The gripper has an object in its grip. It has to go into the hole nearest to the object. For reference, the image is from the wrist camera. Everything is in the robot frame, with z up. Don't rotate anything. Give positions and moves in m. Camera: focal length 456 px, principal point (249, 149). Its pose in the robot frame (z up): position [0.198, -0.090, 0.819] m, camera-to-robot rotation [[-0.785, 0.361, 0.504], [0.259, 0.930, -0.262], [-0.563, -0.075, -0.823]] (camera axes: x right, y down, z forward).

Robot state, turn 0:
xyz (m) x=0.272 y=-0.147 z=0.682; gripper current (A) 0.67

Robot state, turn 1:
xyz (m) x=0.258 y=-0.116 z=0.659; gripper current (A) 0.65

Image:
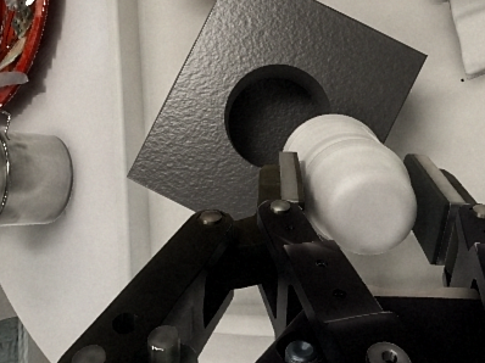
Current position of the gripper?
x=0.258 y=-0.116 z=0.659
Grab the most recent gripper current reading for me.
0.65 A
